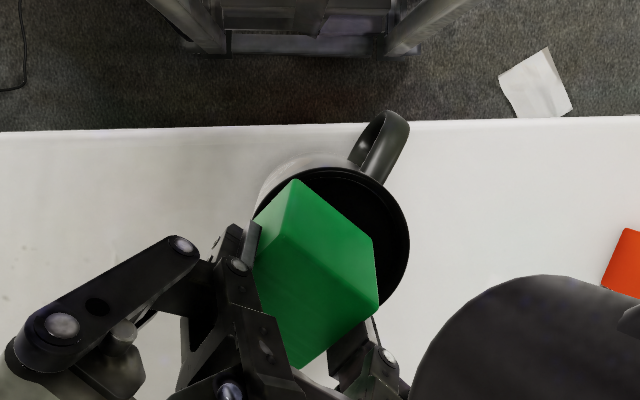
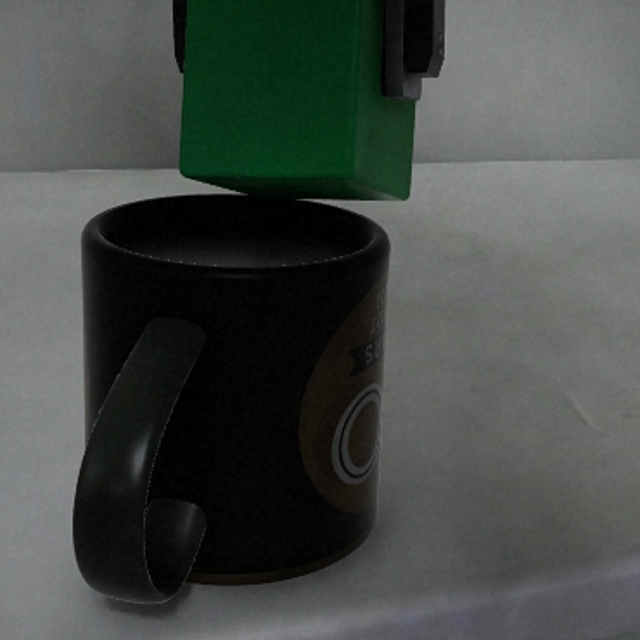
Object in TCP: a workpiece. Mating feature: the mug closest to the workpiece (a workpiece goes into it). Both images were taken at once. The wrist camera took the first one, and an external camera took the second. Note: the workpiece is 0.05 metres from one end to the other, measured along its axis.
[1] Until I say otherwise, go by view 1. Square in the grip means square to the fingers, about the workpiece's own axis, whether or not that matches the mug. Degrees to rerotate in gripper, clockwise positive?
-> -5°
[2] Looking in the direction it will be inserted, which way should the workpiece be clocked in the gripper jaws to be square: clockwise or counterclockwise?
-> Counterclockwise
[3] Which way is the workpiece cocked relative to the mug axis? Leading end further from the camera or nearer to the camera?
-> nearer
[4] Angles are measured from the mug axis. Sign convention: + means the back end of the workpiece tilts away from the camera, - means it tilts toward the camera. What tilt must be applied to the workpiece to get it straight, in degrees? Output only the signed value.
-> -16
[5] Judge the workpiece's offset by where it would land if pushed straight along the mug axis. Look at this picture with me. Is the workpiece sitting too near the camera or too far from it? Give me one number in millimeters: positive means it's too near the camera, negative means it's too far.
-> +12.1 mm
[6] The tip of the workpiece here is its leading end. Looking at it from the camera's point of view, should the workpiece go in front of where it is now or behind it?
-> behind
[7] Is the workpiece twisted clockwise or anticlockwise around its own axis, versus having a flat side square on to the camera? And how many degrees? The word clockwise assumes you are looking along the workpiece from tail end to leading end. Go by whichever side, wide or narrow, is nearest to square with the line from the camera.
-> 33° clockwise
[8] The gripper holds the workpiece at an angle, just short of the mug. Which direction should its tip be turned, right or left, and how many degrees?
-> Left, 10 degrees
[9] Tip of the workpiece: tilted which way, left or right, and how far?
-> 10° to the right
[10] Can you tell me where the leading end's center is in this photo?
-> (301, 240)
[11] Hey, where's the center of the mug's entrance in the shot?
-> (329, 250)
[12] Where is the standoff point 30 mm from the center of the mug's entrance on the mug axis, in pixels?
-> (335, 270)
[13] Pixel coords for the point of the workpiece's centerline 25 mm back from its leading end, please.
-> (296, 271)
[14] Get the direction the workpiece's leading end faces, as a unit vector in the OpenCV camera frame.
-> [0.05, -0.47, 0.88]
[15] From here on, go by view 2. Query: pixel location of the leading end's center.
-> (299, 190)
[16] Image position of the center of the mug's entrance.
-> (238, 226)
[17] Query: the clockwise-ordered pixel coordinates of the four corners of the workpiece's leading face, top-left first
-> (175, 176), (350, 179), (411, 202), (258, 198)
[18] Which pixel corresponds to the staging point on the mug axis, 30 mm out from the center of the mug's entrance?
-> (239, 120)
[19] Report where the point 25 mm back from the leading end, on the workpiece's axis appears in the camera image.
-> (304, 99)
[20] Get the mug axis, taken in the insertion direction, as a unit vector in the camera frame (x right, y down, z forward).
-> [-0.06, 0.93, 0.36]
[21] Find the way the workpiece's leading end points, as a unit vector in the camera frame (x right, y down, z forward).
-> [-0.06, 1.00, 0.04]
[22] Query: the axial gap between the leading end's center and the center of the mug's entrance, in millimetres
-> 12.3
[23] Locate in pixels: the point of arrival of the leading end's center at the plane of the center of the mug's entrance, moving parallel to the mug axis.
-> (298, 232)
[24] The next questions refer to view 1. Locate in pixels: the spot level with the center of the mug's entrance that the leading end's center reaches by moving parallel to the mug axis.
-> (301, 233)
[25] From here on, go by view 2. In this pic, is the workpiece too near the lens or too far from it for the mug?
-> Too near
